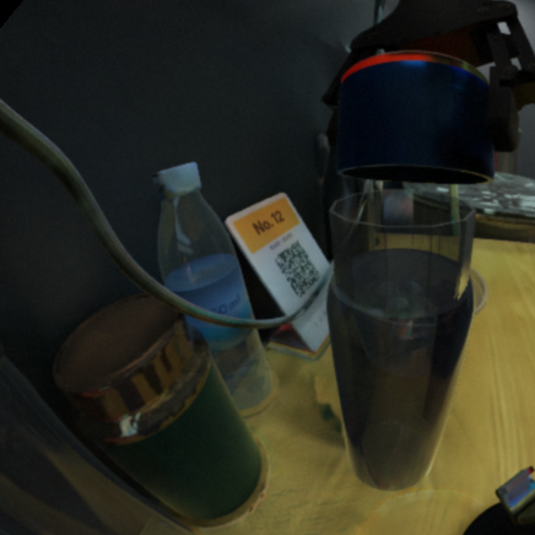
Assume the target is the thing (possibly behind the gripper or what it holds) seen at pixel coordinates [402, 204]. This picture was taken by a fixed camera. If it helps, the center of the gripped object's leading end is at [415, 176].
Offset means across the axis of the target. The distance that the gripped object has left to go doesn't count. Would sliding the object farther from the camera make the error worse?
Yes

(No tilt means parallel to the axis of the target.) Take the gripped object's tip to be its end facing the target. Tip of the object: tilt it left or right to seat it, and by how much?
Right by 1.8°

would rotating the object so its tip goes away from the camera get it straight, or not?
yes

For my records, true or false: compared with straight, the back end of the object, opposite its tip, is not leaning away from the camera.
False

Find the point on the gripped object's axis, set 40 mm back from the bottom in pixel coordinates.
[415, 85]

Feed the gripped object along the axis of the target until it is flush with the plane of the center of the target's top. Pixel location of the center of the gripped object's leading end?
[414, 199]
